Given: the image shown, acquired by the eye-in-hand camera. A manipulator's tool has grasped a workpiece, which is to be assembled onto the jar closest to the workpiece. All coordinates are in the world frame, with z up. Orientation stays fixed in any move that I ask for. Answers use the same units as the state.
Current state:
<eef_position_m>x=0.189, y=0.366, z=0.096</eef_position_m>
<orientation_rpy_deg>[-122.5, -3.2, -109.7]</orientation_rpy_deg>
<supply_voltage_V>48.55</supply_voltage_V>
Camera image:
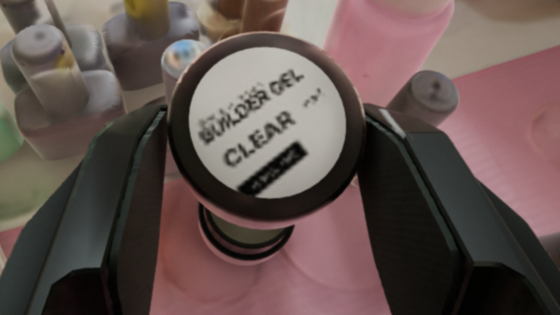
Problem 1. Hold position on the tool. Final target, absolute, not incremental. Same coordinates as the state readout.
x=0.189, y=0.366, z=0.096
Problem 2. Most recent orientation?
[-122.5, -3.2, -109.7]
